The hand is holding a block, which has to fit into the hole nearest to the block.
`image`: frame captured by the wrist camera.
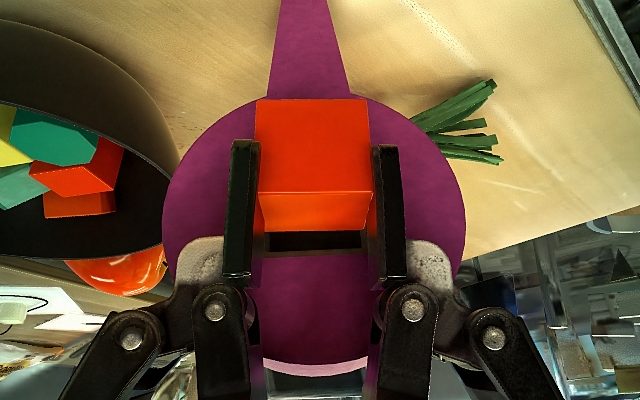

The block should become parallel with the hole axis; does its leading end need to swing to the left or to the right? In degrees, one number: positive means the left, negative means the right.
0
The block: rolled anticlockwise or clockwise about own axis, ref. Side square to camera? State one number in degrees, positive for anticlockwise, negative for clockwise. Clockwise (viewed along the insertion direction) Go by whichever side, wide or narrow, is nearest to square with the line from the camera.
1
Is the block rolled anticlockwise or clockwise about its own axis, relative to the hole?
clockwise
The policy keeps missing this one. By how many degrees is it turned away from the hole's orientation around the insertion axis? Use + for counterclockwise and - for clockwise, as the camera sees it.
-2°
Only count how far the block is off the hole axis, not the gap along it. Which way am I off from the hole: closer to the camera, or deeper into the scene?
Deeper into the scene.
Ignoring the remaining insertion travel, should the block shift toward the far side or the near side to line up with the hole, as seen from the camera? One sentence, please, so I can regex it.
It should shift toward the near side.
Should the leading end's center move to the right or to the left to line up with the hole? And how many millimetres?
right, 0.6 mm
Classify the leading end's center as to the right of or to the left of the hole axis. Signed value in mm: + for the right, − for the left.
-0.6
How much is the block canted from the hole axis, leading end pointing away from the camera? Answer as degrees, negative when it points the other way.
1
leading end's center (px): (312, 187)
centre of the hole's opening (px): (314, 205)
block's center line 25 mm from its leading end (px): (312, 147)
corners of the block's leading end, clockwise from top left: (265, 148), (358, 147), (364, 231), (262, 232)
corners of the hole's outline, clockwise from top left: (265, 166), (358, 162), (368, 247), (264, 252)
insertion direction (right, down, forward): [-0.01, 0.46, 0.89]
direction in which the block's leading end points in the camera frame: [-0.02, 0.44, 0.90]
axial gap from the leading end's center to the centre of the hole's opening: 9.1 mm
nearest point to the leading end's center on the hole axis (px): (314, 192)
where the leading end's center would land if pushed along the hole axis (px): (312, 200)
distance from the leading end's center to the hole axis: 2.0 mm
